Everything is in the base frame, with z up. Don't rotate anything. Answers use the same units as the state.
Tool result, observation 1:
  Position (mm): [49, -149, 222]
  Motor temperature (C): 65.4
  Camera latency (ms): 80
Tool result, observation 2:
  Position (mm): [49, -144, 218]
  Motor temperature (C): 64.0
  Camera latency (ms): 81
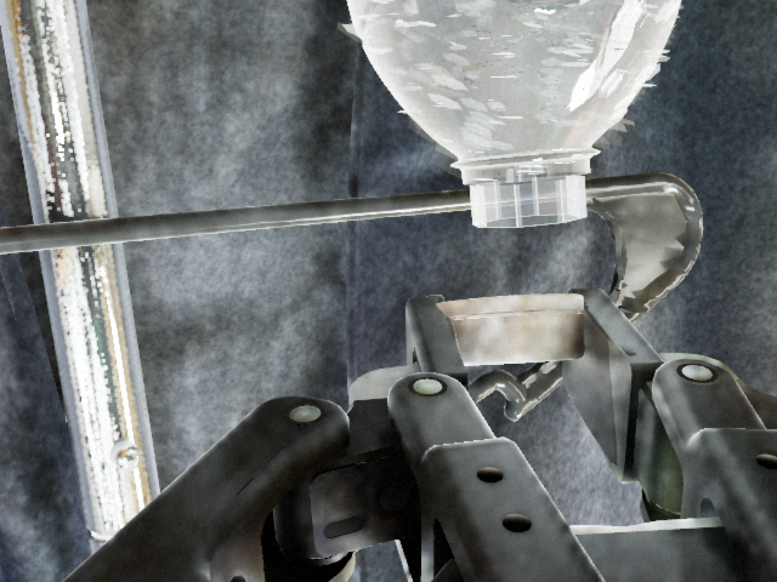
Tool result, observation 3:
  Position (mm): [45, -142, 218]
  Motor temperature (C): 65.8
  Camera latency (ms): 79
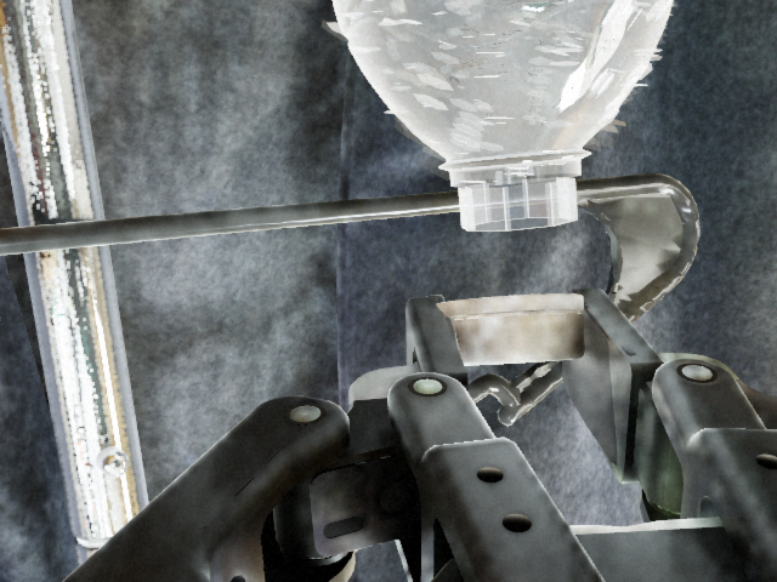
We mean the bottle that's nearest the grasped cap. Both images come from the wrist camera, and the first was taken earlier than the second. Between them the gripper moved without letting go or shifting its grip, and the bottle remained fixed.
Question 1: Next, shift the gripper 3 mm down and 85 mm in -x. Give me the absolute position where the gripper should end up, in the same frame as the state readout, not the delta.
[-40, -142, 215]
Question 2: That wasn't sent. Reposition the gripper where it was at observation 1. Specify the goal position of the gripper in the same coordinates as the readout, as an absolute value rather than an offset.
[49, -149, 222]
